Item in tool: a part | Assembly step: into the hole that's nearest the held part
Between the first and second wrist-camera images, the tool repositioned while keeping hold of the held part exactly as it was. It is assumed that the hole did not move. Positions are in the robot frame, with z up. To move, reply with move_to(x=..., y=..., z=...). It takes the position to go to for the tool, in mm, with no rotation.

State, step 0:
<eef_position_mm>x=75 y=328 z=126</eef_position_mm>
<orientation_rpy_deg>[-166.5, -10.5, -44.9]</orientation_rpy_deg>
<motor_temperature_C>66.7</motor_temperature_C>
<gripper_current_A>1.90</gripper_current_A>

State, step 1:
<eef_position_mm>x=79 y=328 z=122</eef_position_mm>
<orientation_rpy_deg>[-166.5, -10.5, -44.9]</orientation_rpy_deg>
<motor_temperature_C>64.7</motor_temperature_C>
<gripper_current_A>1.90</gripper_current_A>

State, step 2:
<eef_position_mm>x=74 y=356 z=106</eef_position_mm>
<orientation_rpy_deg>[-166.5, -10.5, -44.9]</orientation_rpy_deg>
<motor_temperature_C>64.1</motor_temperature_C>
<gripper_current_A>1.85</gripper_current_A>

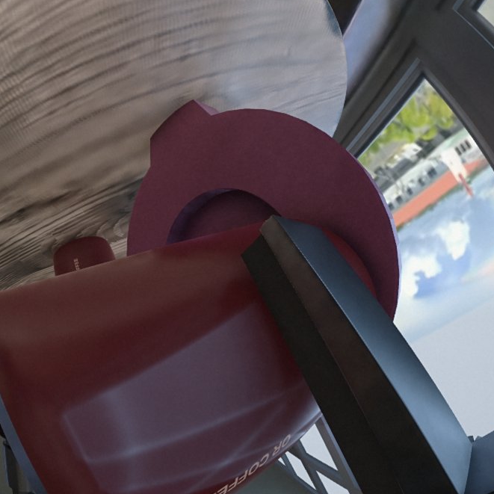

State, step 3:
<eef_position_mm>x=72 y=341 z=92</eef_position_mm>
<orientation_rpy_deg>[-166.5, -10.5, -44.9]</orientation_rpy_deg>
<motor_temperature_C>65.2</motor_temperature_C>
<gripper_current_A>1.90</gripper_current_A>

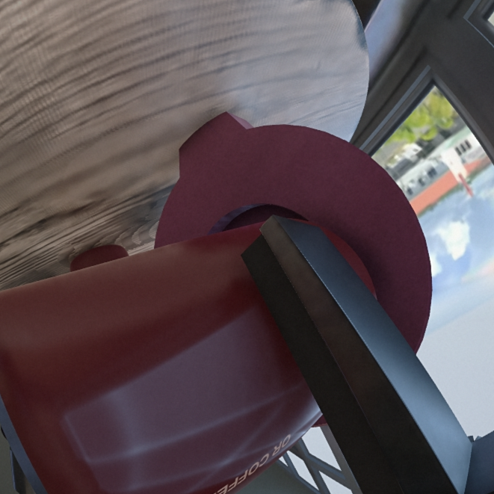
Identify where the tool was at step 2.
x=74 y=356 z=106
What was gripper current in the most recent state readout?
1.90 A
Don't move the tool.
move_to(x=72, y=341, z=92)
